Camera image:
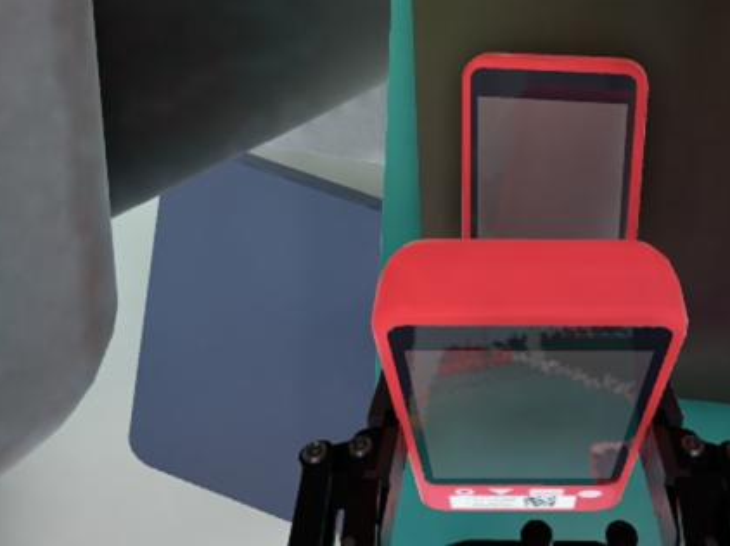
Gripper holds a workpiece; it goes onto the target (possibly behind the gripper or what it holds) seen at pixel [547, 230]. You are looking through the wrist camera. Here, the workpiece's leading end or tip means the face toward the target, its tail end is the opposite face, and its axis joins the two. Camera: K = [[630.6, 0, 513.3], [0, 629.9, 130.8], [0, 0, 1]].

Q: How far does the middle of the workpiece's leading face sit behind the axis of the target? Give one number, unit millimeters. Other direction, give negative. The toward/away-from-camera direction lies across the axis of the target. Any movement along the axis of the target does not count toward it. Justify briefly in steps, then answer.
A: Leading end at [523, 360], target at [547, 230]
Gap along the axis ≈ 54.3 mm
Pushed straight on, it lands at [546, 269]
Its miss has a component of 37.5 px away from the viewer
Scale that way ≈ 2.56 px/mm
Offset = 37.5 / 2.56 = 14.6 mm
Answer: 14.6
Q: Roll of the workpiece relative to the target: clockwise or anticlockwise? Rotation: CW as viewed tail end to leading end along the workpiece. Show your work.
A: Across its leading end, its midline runs from [420, 360] to [625, 360]
Matched to the target, that would run from [421, 361] to [625, 359]
So it's rolled about 2° clockwise
Answer: clockwise
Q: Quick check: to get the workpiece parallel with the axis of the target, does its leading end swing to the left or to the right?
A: right
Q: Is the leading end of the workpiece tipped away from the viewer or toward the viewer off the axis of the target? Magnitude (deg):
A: toward, 27 degrees
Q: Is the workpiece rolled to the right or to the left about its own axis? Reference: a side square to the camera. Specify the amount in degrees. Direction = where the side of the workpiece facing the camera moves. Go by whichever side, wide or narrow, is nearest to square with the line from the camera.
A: right, 2 degrees
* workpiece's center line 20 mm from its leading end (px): [524, 435]
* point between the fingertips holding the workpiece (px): [522, 389]
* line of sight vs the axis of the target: 25 degrees
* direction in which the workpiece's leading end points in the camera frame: [0.00, -0.69, 0.72]
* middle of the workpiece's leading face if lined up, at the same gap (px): [523, 311]
